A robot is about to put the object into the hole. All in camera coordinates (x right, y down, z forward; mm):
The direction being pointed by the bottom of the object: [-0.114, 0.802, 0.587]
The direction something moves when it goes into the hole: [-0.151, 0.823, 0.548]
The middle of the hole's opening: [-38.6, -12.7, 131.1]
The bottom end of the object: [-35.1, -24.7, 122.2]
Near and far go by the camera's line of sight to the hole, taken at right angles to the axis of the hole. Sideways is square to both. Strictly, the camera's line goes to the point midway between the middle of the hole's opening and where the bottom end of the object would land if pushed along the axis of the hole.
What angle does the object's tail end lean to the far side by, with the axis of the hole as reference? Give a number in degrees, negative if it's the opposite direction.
-2
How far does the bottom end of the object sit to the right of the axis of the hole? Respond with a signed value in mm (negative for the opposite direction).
+1.0
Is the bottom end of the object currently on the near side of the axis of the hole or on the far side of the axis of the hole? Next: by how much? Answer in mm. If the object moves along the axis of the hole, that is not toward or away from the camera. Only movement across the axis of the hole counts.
1.0 mm to the near side
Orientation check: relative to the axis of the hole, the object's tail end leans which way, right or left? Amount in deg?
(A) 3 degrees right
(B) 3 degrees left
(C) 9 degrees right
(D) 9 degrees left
B
